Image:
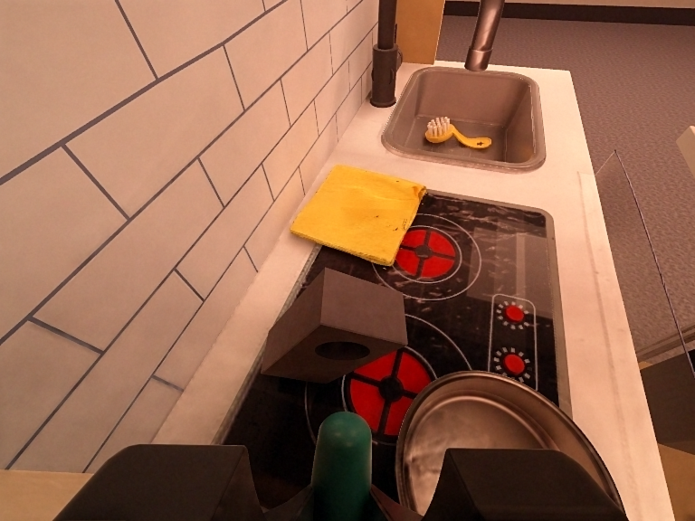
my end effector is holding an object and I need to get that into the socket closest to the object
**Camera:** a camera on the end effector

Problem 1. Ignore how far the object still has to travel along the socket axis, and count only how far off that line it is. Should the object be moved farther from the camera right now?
No
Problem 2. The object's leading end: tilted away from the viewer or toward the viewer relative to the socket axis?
toward
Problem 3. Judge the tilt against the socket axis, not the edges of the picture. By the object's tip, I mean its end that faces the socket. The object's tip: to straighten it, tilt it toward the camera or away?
Away, by 32.8°.
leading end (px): [345, 415]
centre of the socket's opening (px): [342, 351]
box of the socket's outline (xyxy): [314, 341, 370, 360]
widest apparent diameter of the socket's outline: 55 px
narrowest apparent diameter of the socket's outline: 19 px
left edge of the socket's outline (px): [314, 350]
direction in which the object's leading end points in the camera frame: [0.04, -1.00, 0.06]
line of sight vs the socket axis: 71.1°
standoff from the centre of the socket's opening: 25.8 mm
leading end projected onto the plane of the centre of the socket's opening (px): [347, 355]
